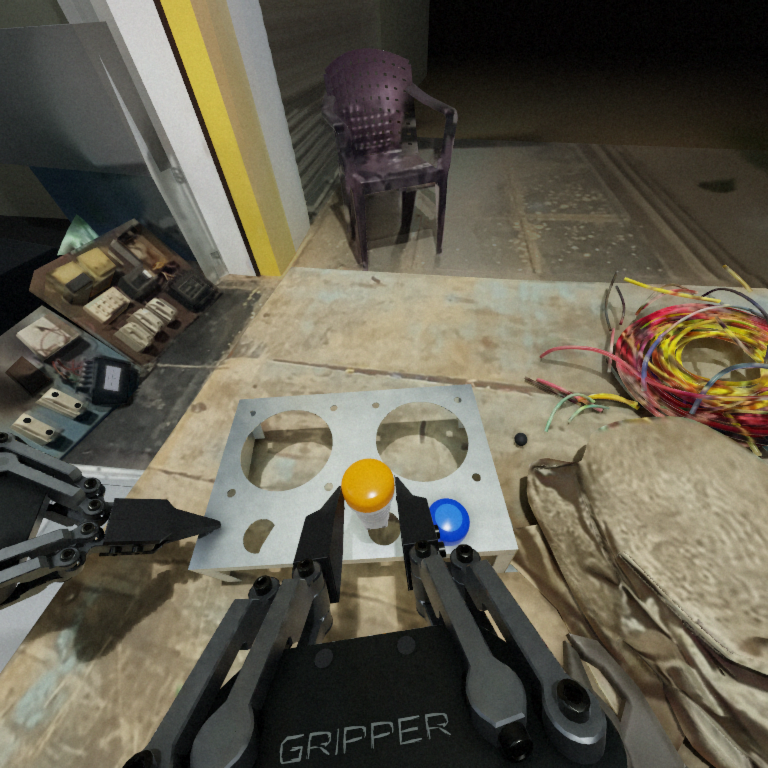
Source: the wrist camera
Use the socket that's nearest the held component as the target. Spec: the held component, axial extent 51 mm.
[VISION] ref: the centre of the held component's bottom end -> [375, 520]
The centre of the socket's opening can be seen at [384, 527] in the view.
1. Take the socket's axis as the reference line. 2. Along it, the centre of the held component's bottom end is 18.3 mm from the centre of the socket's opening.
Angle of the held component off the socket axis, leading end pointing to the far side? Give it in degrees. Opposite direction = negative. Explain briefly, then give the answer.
Leading end at [375, 520]
50 mm back along its center line: [366, 478]
If it were straight, that would be at [369, 485]
The difference has a component of 8.1 px to the far side
At about 1.9 px/mm, that's 8.1 / 1.9 = 4.3 mm
Its rear end leans asin(4.3 / 50) = 5° that way, so its leading end points to the near side
Answer: -5
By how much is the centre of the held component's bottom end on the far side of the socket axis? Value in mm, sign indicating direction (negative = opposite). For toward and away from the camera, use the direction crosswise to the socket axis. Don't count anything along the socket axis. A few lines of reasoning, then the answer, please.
Leading end at [375, 520], socket at [384, 527]
Gap along the axis ≈ 18.3 mm
Pushed straight in, it lands at [377, 529]
Its miss has a component of 0.6 px to the near side
Scale that way ≈ 1.59 px/mm
Offset = 0.6 / 1.59 = 0.4 mm
Answer: -0.4
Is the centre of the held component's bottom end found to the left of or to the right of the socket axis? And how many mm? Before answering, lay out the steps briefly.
Leading end at [375, 520], socket at [384, 527]
Gap along the axis ≈ 18.3 mm
Pushed straight in, it lands at [377, 529]
Its miss has a component of 6.7 px left
Scale that way ≈ 1.54 px/mm
Offset = 6.7 / 1.54 = 4.4 mm
Answer: 4.4 mm left
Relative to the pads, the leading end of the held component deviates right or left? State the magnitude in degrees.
0 degrees
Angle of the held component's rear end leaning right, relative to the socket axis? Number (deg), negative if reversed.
-1
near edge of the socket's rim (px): [387, 545]
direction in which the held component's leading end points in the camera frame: [0.08, 0.71, 0.70]
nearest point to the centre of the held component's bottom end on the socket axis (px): [382, 518]
